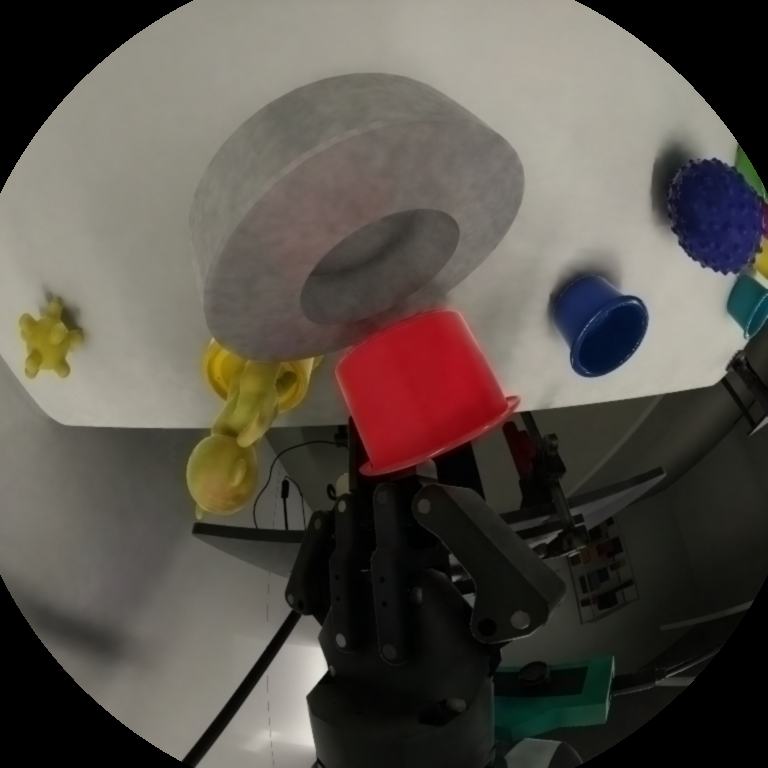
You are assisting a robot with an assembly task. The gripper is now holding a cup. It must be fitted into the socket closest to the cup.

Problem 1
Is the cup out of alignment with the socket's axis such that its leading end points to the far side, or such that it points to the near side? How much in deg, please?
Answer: 1 degree to the near side
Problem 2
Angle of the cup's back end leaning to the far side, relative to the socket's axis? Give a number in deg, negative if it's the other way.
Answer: +1
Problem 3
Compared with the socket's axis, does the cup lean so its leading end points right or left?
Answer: Right
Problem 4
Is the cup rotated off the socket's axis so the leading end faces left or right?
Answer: Right
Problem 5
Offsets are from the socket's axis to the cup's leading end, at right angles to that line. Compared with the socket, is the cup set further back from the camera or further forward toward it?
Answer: Further back
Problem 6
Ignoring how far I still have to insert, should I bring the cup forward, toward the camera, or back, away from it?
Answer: I should bring it forward.
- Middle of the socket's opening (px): [384, 275]
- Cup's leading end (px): [397, 341]
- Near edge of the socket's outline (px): [360, 227]
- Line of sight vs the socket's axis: 63 degrees
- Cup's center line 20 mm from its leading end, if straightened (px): [420, 383]
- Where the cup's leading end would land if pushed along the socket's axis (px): [379, 310]
